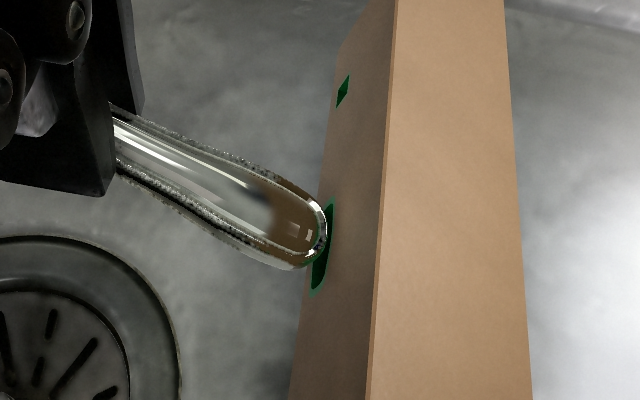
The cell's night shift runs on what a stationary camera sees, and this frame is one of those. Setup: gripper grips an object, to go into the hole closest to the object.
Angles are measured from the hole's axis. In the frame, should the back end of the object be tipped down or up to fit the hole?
down

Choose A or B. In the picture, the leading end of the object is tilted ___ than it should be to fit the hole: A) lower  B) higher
A

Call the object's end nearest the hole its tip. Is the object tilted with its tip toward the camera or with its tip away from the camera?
It's tilted 10.2° with its tip away from the camera.
